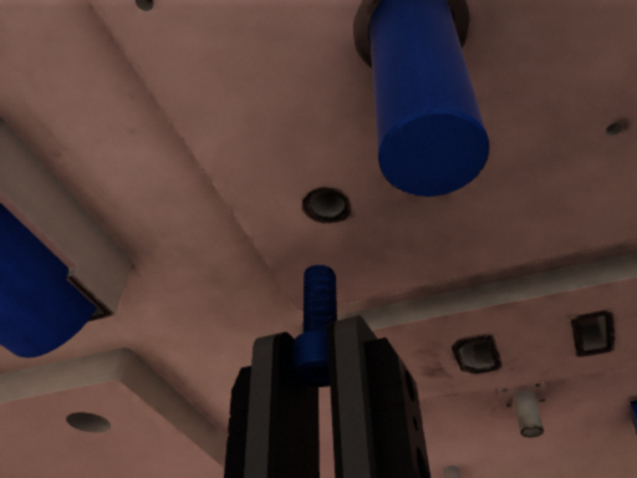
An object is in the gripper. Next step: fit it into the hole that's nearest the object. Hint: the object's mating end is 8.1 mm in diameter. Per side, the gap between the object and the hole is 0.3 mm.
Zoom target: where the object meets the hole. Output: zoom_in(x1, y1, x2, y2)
zoom_in(180, 160, 420, 400)
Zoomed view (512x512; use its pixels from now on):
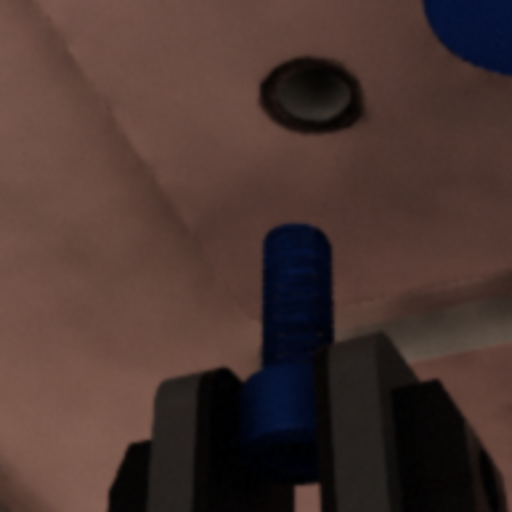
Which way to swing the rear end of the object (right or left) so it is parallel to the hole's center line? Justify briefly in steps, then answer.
Leading end at [297, 243]
20 mm back along its center line: [298, 391]
If it were straight, that would be at [292, 385]
The difference has a component of 6.5 px right
At about 9.25 px/mm, that's 6.5 / 9.25 = 0.7 mm
Its rear end leans asin(0.7 / 20) = 2° that way, so its leading end points left
Final answer: left
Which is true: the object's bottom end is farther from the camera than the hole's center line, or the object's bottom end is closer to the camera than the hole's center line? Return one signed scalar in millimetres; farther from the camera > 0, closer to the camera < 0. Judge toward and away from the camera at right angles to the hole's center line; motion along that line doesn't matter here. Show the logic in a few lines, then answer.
Leading end at [297, 243], hole at [313, 97]
Gap along the axis ≈ 12.5 mm
Pushed straight in, it lands at [300, 168]
Its miss has a component of 71.8 px farther from the camera
Scale that way ≈ 5.88 px/mm
Offset = 71.8 / 5.88 = 12.2 mm
Final answer: +12.2
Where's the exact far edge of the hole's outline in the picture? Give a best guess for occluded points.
[312, 124]
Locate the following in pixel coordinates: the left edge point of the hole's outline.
[276, 96]
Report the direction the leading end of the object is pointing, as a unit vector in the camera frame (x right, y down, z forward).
[0.00, -0.75, 0.66]
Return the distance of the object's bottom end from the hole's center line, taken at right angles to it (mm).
12.3
